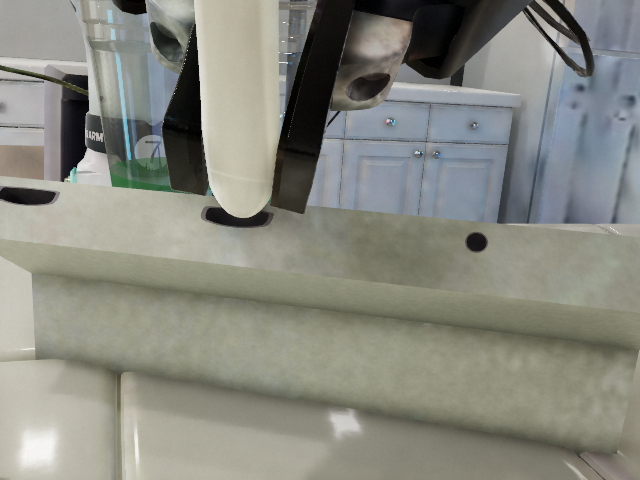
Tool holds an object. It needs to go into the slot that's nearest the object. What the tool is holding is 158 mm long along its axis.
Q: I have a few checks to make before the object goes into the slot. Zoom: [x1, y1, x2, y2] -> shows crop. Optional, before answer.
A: [100, 50, 400, 350]
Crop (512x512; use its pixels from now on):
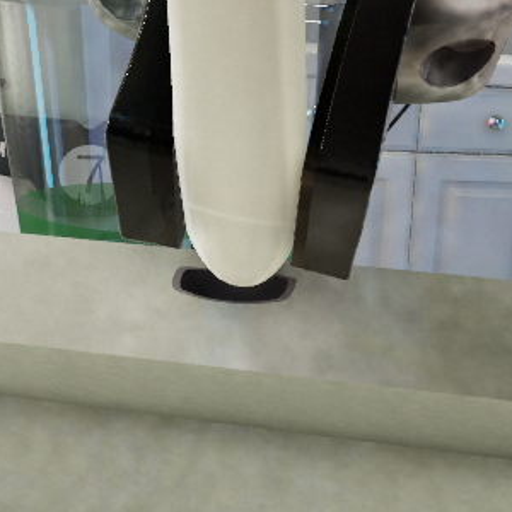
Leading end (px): (240, 280)
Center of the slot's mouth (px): (232, 286)
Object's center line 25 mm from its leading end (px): (239, 192)
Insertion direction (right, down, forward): [0.14, 0.35, 0.93]
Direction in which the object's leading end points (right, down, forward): [-0.11, 0.34, 0.94]
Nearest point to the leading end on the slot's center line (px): (216, 262)
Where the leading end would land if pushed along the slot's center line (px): (256, 303)

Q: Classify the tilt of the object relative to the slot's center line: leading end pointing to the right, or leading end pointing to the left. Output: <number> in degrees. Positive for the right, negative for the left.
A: -14

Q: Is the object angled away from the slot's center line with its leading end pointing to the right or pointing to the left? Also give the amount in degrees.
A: 14° left

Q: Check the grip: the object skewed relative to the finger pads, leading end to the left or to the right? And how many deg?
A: 0°

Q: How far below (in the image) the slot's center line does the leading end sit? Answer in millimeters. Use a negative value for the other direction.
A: 2.7

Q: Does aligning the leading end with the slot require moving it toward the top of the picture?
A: Yes

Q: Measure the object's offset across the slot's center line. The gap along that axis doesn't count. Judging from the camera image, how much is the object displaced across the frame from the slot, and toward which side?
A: 3.3 mm toward the right

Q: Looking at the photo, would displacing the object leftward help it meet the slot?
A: Yes
